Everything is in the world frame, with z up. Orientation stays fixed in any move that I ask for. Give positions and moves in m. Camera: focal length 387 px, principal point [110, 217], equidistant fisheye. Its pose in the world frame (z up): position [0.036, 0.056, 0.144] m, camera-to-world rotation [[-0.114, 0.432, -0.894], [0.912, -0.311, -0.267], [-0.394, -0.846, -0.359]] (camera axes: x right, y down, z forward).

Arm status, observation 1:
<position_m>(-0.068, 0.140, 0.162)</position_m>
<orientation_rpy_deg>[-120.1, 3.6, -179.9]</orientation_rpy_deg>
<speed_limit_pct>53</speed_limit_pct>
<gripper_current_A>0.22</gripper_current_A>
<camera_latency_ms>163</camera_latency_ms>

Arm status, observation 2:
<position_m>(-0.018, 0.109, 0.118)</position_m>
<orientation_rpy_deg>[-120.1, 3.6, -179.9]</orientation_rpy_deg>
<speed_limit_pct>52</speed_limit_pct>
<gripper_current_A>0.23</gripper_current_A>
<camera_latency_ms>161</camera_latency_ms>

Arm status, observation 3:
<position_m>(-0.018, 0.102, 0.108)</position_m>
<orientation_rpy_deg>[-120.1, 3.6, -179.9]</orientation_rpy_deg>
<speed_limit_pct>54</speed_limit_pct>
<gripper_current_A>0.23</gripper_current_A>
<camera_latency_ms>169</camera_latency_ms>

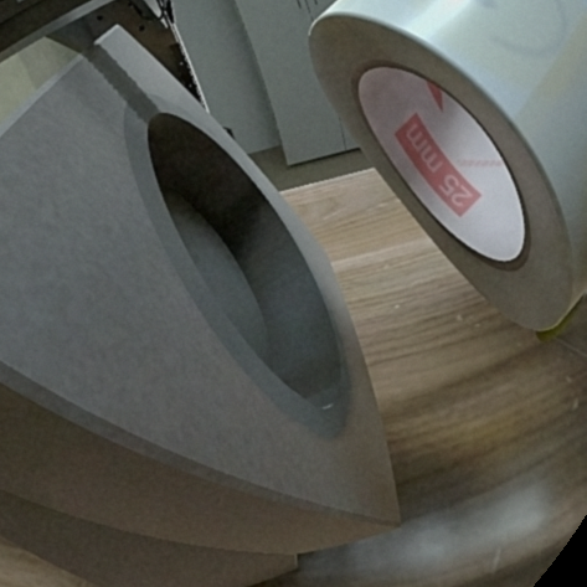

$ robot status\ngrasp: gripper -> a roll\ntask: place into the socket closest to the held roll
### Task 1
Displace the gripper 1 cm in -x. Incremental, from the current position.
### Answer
(-0.010, 0.000, 0.000)

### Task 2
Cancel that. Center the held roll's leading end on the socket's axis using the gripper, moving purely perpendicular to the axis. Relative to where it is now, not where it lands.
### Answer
(-0.009, 0.000, 0.004)

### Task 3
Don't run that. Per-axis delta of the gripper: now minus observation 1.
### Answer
(0.050, -0.038, -0.054)

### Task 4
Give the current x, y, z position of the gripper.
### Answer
(-0.018, 0.102, 0.108)
